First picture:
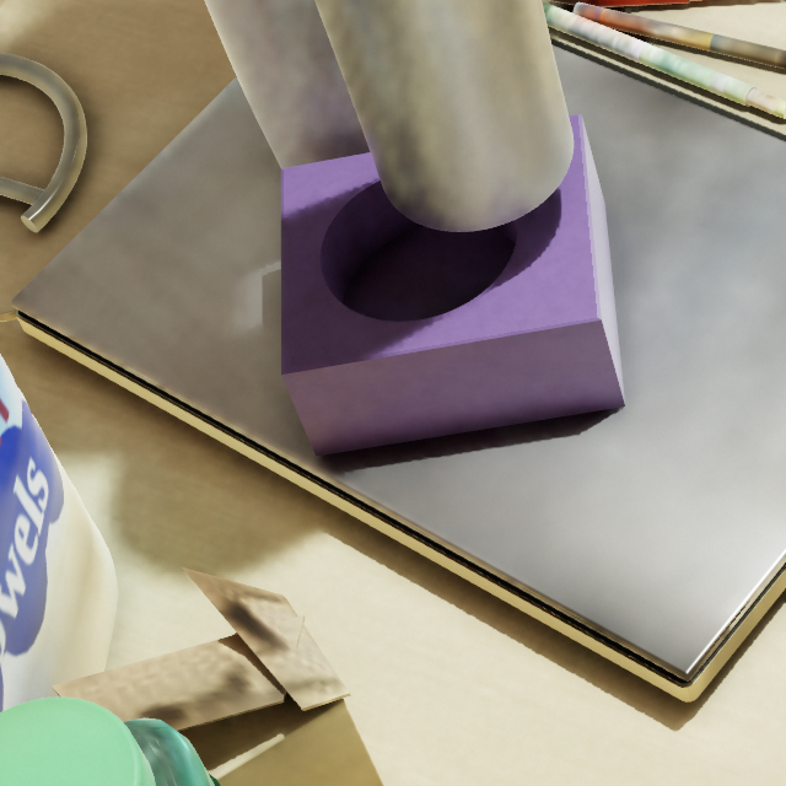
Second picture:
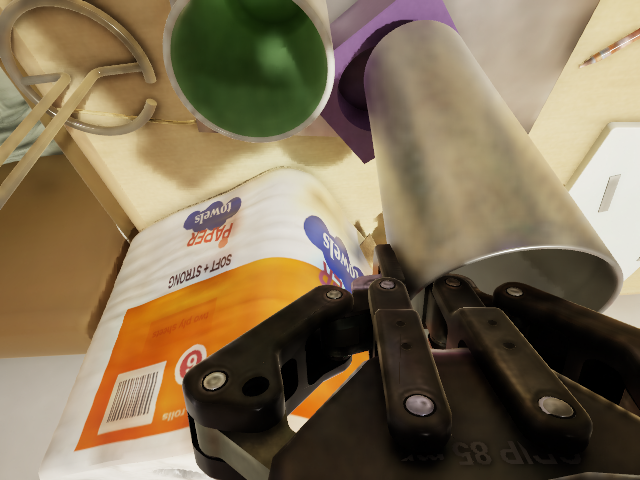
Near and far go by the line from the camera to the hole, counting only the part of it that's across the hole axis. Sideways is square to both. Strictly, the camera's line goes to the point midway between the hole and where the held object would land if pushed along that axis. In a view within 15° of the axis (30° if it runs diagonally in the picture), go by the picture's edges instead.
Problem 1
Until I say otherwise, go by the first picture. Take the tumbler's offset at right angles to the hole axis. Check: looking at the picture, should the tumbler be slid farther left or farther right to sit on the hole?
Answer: Farther left

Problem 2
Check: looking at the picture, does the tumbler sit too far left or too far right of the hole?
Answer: Too far right

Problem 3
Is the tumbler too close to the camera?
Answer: No.

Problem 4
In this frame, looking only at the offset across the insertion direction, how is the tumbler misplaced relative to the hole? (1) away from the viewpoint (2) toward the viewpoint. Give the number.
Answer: 1

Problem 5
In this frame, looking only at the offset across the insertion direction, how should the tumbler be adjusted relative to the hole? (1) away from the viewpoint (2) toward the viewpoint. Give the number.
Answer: 2
